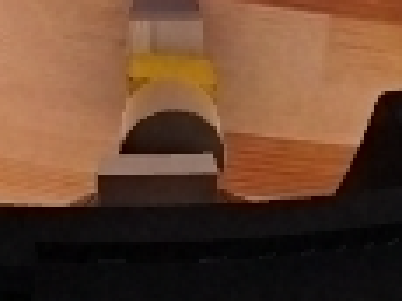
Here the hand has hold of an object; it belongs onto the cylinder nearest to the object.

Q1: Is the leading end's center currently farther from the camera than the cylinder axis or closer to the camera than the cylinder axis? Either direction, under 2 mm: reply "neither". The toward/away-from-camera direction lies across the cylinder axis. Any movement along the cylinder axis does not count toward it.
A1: Farther
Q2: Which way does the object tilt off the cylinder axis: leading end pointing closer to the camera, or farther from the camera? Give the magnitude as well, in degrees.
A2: 5° farther
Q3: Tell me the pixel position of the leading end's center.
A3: (157, 204)
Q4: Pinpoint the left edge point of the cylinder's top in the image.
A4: (118, 159)
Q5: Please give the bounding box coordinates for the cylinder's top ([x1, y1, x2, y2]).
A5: [118, 108, 226, 204]
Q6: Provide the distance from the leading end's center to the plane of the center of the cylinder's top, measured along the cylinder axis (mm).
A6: 13.5
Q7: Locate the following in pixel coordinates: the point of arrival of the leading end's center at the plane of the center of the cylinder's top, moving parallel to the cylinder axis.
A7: (156, 181)
